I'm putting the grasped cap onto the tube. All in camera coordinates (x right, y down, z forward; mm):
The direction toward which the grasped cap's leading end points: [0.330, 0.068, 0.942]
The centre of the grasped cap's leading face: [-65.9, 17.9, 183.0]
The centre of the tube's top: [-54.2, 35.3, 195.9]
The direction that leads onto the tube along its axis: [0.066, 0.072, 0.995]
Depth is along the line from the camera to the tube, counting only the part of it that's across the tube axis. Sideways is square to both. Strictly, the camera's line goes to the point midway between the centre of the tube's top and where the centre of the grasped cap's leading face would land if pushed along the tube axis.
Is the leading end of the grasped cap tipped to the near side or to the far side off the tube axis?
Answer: near side
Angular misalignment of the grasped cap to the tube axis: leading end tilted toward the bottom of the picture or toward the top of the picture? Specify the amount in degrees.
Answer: down, 3°
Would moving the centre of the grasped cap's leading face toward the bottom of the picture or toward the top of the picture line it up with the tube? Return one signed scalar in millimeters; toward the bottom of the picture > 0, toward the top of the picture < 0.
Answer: +18.1
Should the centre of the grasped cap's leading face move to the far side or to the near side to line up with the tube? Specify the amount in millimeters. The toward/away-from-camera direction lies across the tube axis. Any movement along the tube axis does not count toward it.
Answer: near side, 7.8 mm
